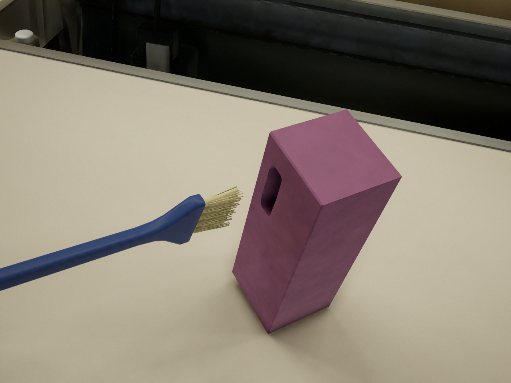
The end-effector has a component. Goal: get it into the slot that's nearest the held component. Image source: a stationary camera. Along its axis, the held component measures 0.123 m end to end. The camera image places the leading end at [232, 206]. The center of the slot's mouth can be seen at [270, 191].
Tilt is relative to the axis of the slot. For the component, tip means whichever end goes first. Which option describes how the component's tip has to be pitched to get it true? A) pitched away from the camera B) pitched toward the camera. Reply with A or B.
B
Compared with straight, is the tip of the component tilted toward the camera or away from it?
The tip is tilted 14° away from the camera.
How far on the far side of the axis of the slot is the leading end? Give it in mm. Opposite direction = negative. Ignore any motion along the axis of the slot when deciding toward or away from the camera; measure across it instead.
+2.8
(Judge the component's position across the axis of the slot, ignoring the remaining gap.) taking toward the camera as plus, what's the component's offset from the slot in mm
-2.8 mm
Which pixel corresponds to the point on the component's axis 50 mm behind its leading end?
[102, 247]
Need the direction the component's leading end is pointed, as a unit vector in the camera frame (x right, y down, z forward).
[0.75, -0.23, 0.62]
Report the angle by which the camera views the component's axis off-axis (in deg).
54 degrees
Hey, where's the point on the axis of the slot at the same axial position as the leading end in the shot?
[235, 203]
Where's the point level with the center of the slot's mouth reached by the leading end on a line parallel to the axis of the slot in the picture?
[267, 194]
